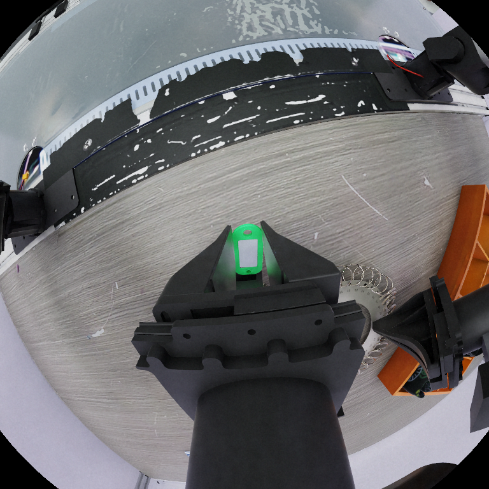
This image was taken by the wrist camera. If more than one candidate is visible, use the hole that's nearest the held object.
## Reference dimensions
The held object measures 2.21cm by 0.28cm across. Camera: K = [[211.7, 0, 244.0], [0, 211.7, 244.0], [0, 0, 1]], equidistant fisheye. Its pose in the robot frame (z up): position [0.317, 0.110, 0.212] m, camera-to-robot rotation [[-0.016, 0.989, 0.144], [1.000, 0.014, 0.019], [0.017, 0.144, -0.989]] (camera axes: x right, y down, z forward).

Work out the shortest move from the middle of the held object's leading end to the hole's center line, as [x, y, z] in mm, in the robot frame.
[0.2, -6.8, -0.3]
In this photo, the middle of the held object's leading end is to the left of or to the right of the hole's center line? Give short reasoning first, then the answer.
Leading end at (248, 273), hole at (240, 277)
Gap along the axis ≈ 5.2 mm
Pushed straight in, it lands at (248, 277)
Its miss has a component of 8.1 px to the right
Scale that way ≈ 1.19 px/mm
Offset = 8.1 / 1.19 = 6.8 mm
Answer: Right
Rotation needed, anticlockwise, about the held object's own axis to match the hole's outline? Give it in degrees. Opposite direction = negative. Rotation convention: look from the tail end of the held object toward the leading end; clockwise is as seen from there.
-3
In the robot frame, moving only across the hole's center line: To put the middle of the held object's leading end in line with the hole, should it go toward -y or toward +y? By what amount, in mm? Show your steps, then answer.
Move to the right ≈ -6.8 mm, along [-0.05, 1.00, 0.01]
Move further from the camera ≈ 0.3 mm, along [-0.57, -0.02, -0.82]
y: -6.8 × 1.0 + 0.3 × -0.02 = -6.8 mm
Answer: 6.8 mm -y
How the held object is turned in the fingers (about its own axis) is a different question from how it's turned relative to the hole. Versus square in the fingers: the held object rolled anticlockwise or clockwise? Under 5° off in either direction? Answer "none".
none
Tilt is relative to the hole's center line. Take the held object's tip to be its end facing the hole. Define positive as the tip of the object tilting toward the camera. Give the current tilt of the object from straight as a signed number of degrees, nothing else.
2
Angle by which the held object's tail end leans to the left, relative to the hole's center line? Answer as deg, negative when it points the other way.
1
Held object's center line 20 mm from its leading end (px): (248, 256)
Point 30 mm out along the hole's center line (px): (239, 252)
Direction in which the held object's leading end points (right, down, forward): [0.03, 0.75, 0.66]
